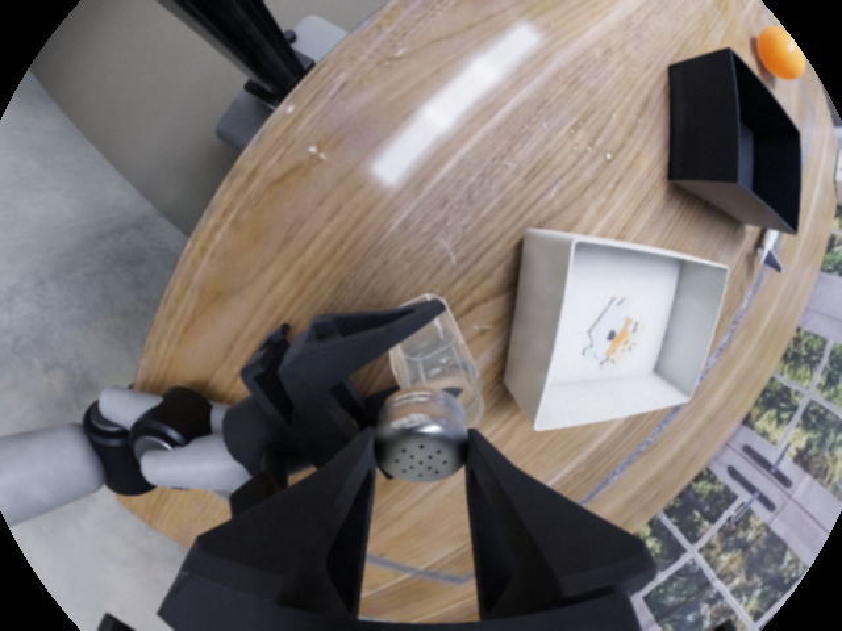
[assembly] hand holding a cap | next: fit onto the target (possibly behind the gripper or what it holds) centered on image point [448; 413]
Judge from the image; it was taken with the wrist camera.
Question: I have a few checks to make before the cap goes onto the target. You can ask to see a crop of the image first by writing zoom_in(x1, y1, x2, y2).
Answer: zoom_in(330, 320, 560, 550)
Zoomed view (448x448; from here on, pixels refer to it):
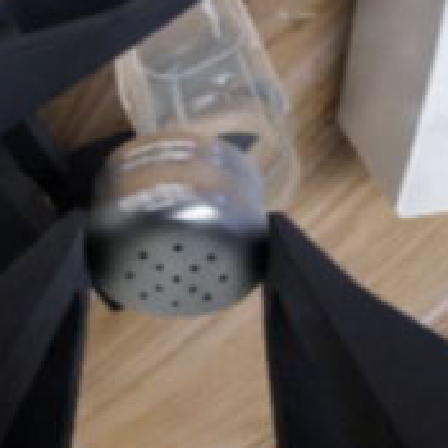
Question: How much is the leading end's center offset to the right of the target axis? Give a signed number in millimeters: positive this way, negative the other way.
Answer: -10.9
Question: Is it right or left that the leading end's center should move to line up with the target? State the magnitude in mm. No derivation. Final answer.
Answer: 10.9 mm right
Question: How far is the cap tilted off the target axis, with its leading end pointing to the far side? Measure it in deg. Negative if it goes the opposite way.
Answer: -5
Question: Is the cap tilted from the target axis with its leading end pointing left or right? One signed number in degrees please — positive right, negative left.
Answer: +8
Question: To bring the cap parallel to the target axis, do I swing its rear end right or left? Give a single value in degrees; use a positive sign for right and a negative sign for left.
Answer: +8
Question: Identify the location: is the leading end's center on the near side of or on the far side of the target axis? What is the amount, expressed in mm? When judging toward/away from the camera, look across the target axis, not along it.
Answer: 4.2 mm to the near side
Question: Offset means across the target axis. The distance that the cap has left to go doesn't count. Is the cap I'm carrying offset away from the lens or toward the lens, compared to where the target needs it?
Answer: It's offset toward the lens.
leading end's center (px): (178, 195)
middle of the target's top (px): (230, 182)
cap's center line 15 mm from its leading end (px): (177, 252)
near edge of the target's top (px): (218, 123)
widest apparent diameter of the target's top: 143 px
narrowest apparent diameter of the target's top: 111 px
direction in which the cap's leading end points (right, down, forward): [0.01, -0.43, 0.90]
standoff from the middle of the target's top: 5.6 mm
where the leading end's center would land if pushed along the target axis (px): (175, 179)
